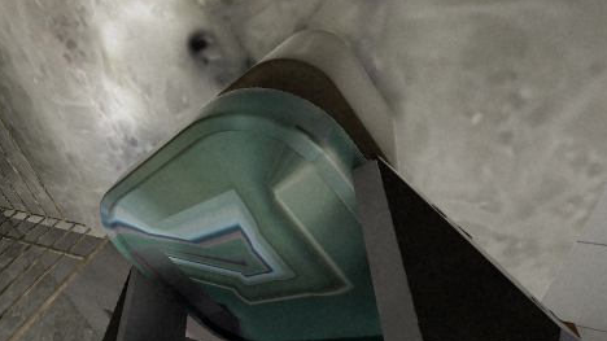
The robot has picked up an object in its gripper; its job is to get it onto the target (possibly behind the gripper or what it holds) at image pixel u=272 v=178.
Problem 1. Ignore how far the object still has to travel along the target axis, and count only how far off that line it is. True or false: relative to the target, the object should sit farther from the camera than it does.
True
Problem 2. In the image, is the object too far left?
No
